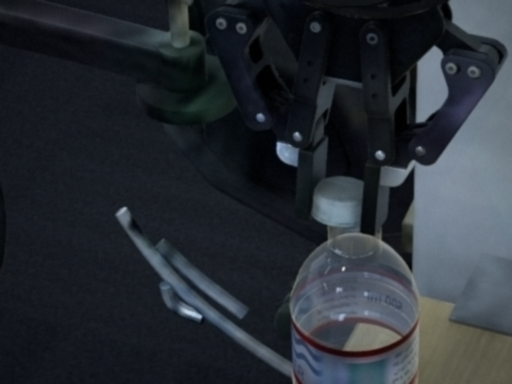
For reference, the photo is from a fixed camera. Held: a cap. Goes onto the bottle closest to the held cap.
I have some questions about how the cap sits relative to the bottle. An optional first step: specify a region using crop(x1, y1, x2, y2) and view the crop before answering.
crop(270, 150, 390, 270)
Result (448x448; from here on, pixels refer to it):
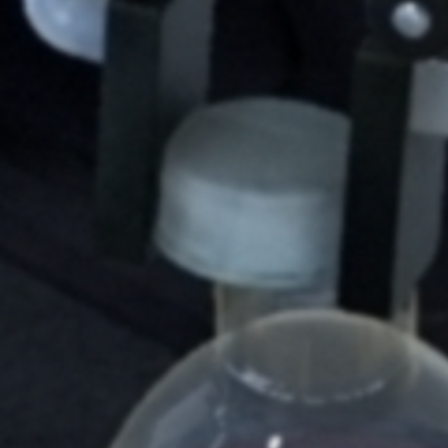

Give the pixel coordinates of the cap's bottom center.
[266, 231]

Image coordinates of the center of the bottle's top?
[315, 284]

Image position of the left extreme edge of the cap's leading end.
[150, 226]

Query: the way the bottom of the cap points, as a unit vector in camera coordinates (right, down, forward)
[-0.03, 0.88, 0.48]

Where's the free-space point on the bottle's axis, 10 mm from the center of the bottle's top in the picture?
[314, 222]

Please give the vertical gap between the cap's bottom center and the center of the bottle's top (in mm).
10.0 mm

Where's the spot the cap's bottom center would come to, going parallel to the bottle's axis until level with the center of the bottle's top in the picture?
[267, 293]

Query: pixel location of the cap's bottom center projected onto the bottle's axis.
[314, 222]

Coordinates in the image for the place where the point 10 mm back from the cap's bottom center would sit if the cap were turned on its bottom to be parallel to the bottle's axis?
[265, 168]

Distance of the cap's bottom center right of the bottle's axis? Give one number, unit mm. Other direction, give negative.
-6.1

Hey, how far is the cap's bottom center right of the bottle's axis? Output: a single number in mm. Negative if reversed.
-6.1

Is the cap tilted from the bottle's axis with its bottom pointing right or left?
left

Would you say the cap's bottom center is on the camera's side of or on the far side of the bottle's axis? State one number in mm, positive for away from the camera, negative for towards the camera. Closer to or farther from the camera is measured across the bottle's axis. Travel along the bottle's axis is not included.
-1.8

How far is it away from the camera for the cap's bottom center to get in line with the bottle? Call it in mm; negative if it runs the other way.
1.8

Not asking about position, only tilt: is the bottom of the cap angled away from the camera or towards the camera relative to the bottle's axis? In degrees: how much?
towards, 9 degrees

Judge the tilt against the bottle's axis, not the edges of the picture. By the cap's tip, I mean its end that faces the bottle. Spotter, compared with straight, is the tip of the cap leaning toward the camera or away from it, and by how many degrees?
Toward the camera, 9°

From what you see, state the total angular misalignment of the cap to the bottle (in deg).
10 degrees
